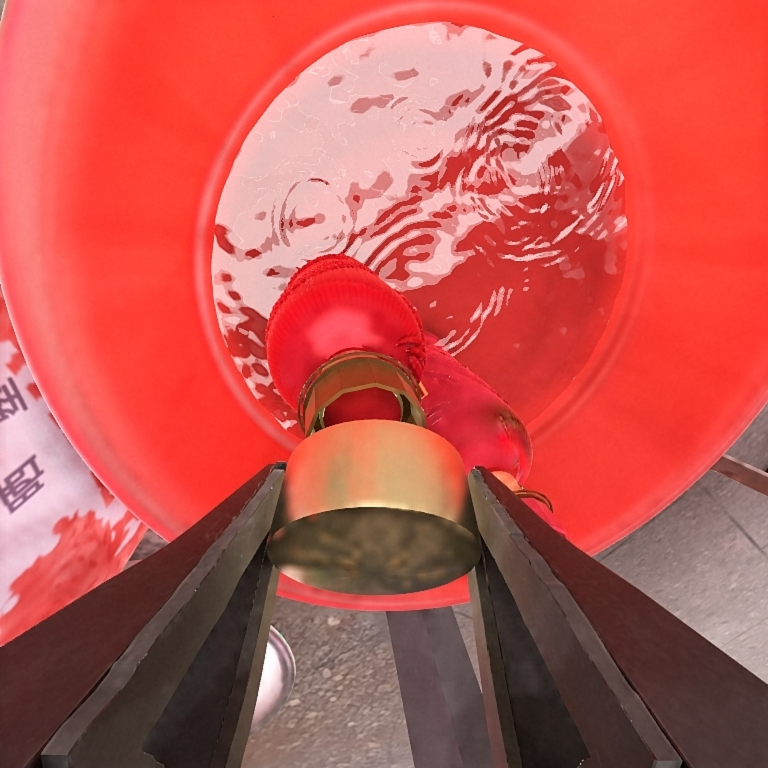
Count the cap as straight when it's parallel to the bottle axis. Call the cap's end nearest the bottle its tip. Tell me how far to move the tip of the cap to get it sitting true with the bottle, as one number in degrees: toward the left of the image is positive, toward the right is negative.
12.7°
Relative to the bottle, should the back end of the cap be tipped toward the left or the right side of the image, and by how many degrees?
Toward the right side, 12.7 degrees
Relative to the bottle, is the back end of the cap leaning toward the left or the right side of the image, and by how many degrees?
Toward the left side, 12.7 degrees
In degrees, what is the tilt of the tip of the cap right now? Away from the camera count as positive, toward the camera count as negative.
-14.8°
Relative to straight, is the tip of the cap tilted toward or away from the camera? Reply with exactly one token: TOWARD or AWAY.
TOWARD
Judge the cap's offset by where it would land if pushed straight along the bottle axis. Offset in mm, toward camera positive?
6 mm
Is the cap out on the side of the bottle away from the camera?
No
